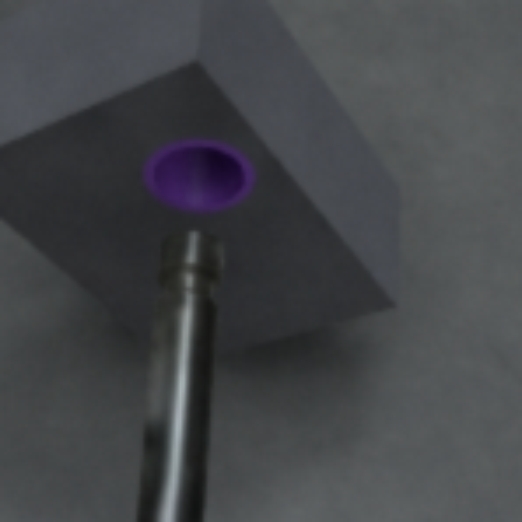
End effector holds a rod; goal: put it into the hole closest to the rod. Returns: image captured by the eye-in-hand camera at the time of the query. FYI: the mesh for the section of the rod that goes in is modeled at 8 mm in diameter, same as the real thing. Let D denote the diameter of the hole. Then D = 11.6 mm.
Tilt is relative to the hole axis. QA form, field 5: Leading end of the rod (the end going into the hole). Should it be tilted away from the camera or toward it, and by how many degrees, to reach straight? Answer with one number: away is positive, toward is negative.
4°

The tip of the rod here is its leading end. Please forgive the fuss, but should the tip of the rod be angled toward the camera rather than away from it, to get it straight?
No
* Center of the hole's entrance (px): [199, 177]
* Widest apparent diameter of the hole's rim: 91 px
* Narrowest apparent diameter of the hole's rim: 59 px
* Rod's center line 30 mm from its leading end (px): [174, 469]
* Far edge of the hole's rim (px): [196, 205]
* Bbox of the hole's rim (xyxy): [153, 146, 244, 205]
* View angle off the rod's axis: 59 deg
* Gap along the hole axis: 10.0 mm
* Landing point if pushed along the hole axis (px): [196, 179]
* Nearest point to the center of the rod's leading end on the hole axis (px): [194, 243]
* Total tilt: 4 deg
